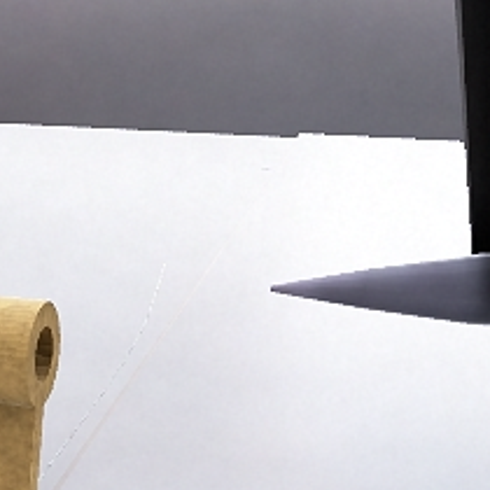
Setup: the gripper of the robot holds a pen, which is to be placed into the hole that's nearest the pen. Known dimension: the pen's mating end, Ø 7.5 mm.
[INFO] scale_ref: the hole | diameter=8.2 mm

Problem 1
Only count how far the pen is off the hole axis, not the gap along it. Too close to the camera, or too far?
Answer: Too close.
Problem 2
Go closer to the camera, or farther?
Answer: Farther.
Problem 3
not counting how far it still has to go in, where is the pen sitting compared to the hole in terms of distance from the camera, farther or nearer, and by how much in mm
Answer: nearer, 4 mm
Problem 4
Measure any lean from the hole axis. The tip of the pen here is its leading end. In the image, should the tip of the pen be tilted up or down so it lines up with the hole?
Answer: up
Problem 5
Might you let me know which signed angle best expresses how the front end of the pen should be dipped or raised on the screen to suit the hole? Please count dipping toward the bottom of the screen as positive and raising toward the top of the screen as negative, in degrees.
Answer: -5°
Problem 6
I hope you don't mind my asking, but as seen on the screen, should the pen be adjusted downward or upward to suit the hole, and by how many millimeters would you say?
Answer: Downward, 12 mm
